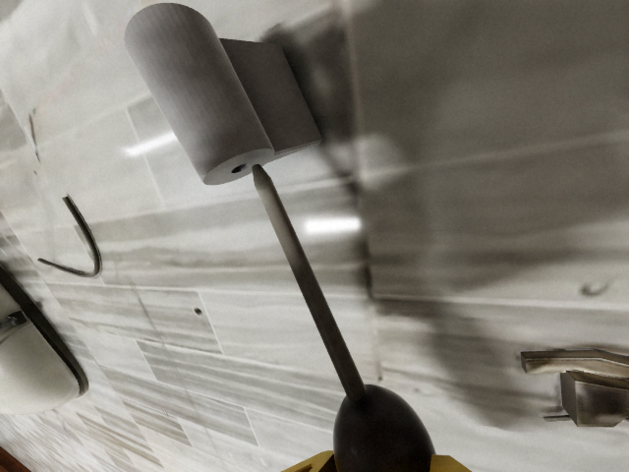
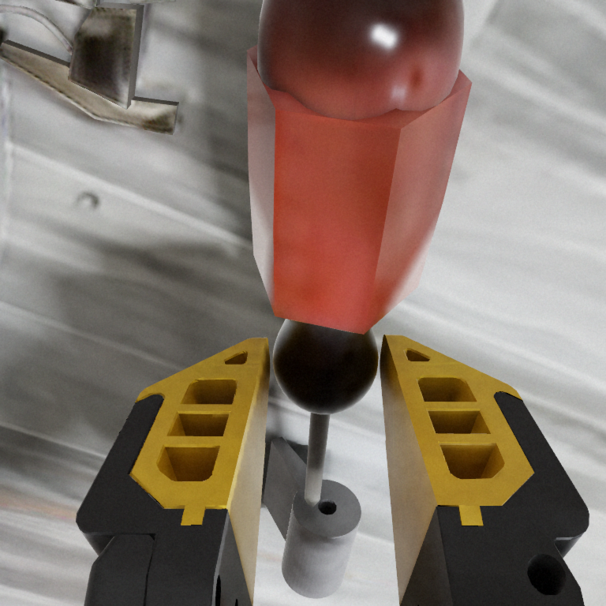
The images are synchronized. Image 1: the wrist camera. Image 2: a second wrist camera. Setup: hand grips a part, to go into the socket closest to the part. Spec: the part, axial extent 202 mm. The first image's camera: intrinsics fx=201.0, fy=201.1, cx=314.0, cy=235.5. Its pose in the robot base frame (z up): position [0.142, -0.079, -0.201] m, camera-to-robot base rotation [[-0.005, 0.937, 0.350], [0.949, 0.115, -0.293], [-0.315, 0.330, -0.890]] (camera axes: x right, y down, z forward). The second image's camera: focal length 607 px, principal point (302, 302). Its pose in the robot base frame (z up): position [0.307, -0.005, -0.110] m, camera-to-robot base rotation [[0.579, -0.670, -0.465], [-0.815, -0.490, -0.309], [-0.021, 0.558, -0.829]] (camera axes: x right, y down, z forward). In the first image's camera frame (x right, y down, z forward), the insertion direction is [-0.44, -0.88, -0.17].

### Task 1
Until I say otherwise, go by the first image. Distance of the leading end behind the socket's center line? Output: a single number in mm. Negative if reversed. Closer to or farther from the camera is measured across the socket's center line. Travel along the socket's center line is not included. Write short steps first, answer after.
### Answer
The first image: leading end at (256, 166), socket at (240, 168)
The second image: leading end at (311, 503), socket at (327, 506)
Let g be the gap along the axis, d the offset away from the first image's camera, and s the offset to the right in the first image
s ≈ 5.0 mm
In the first image it looks 1.5 mm out along the axis: 0.97 g + 0.26 d - 0.01 s = 1.5
In the second image it looks -0.2 mm out along the axis: 0.62 g + 0.73 d + 0.29 s = -0.2
Solving: g = 2.9 mm, d = -4.7 mm
So: -4.7

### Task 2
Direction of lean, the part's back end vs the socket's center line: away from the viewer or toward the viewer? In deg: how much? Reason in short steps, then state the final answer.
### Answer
If it were straight, the part would be seen about 76° from end-on
It's seen about 61° from end-on
Its back end leans 76 - 61 = 15° toward the viewer, so its leading end points away from the viewer
So: toward, 15°
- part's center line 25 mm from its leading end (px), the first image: (284, 230)
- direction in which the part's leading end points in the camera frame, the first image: [-0.41, -0.91, 0.10]
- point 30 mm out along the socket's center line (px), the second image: (339, 456)
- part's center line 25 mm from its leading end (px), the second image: (314, 475)
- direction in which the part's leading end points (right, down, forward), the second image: [-0.04, 0.66, 0.75]
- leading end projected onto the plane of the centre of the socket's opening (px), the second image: (310, 507)
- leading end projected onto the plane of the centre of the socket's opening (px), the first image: (252, 158)

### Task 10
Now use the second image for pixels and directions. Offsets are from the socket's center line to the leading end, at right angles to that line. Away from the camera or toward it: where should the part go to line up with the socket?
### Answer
Away from it

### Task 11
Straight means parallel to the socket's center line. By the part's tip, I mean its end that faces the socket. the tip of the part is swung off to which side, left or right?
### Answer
right
